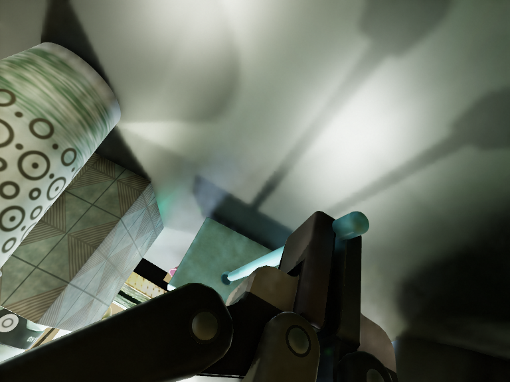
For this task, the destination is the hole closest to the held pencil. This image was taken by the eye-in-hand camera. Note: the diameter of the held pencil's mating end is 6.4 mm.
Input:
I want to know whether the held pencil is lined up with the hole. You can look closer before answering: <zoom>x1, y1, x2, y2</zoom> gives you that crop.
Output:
<zoom>170, 230, 270, 330</zoom>
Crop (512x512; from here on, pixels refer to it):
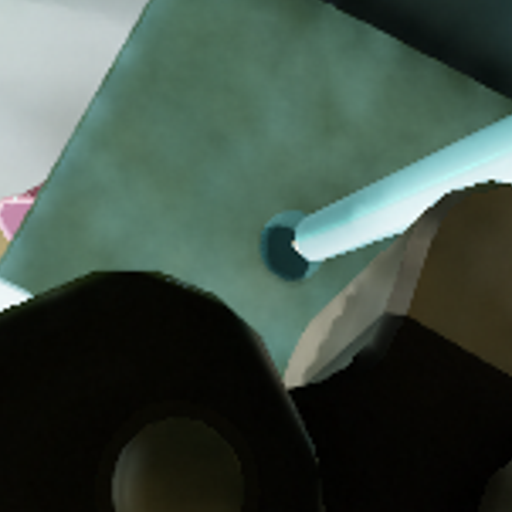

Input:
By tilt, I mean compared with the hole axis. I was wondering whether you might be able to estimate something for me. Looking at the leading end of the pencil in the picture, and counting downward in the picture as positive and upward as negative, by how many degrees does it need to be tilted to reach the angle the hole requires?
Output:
+4.4°

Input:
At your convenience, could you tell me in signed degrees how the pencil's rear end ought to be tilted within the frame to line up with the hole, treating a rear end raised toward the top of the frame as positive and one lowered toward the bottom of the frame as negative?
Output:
+4.4°

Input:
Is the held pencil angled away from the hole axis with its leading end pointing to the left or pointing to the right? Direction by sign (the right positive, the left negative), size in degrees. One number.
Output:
-0.8

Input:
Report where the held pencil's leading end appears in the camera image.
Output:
[297, 245]

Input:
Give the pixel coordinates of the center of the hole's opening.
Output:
[292, 245]

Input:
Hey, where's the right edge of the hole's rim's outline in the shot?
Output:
[326, 246]

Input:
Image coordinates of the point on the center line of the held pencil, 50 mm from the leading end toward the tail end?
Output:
[377, 211]

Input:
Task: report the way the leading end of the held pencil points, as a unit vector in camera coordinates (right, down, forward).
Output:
[-0.30, 0.37, 0.88]

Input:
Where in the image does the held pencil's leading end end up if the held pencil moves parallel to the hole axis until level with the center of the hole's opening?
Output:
[295, 246]

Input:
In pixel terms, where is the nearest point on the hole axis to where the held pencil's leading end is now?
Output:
[294, 244]
